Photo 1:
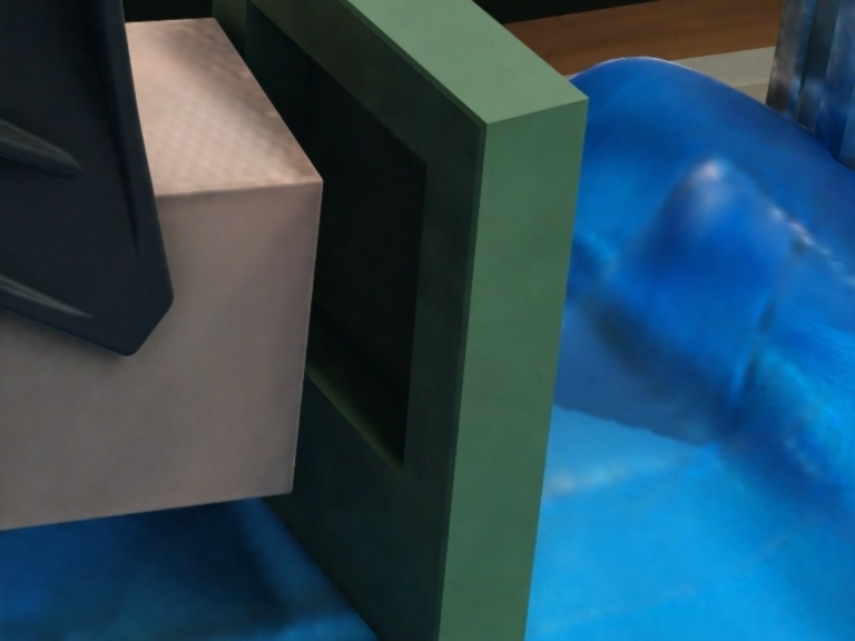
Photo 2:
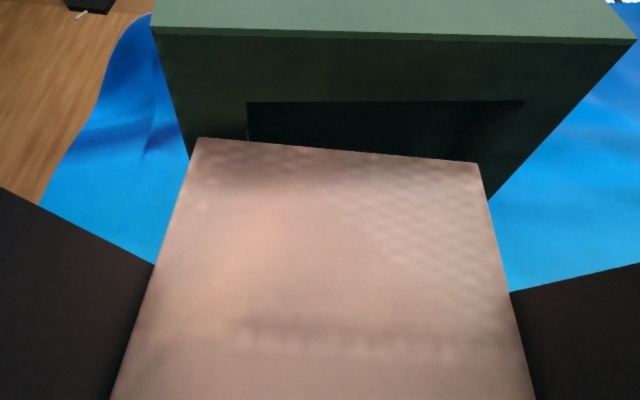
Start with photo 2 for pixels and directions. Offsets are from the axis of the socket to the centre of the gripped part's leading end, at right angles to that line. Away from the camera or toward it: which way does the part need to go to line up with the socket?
toward
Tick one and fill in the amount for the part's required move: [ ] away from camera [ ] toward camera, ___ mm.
Toward camera, 4.1 mm
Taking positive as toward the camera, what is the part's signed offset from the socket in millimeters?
-4.1 mm
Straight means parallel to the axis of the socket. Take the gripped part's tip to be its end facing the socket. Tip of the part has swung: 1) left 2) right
2
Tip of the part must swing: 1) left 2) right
1
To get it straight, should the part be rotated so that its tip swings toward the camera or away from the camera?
Toward the camera
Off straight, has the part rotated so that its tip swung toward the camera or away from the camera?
Away from the camera
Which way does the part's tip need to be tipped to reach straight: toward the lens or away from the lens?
Toward the lens, by 6°.
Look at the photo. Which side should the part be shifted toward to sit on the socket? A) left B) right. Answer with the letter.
B
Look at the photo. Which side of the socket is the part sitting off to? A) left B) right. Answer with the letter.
A
